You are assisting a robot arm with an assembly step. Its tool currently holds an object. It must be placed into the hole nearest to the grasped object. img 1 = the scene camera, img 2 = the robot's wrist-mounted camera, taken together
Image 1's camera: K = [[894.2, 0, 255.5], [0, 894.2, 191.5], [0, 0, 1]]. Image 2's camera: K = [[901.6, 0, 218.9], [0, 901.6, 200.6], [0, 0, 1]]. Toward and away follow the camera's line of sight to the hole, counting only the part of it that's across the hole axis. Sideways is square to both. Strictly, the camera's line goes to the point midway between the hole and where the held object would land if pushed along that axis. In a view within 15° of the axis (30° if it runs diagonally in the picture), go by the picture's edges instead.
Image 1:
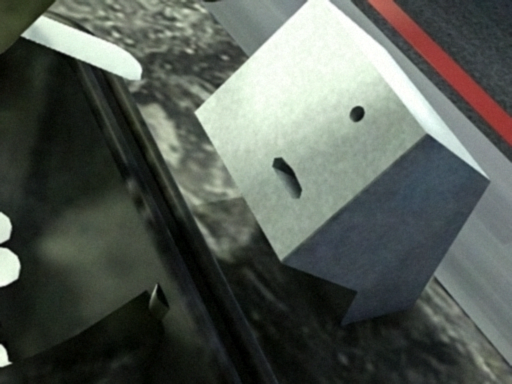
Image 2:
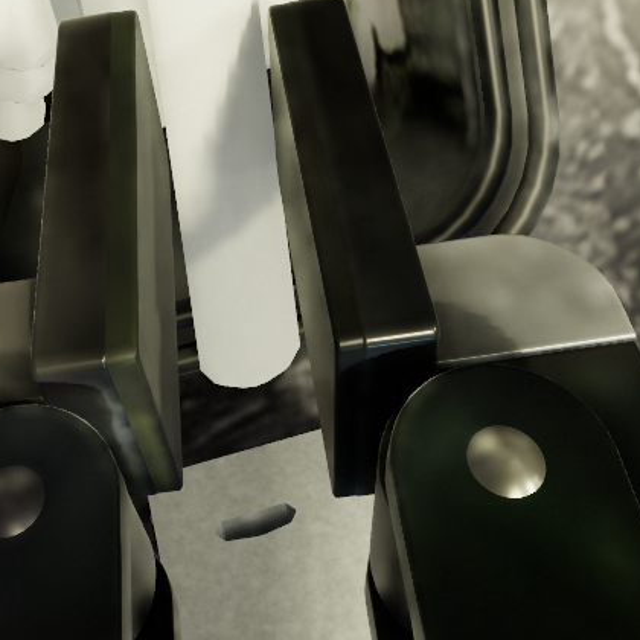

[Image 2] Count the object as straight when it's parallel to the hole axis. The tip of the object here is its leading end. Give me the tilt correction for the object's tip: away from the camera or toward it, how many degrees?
Away from the camera, 8°
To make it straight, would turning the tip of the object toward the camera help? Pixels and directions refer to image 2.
No
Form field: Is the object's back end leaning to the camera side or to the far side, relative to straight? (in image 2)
The back end leans 8° to the far side.
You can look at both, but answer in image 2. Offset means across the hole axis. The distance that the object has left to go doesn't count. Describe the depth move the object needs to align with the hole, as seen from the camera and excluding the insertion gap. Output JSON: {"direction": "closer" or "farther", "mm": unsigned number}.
{"direction": "farther", "mm": 5}
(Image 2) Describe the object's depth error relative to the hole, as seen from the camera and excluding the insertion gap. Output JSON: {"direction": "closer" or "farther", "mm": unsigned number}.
{"direction": "closer", "mm": 5}
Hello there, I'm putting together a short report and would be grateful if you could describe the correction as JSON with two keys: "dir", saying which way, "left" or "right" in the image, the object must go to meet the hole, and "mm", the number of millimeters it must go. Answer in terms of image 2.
{"dir": "left", "mm": 5}
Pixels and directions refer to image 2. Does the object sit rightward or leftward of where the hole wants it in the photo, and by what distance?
Rightward, 5 mm
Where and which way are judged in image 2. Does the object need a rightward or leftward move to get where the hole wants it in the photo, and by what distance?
Leftward, 5 mm
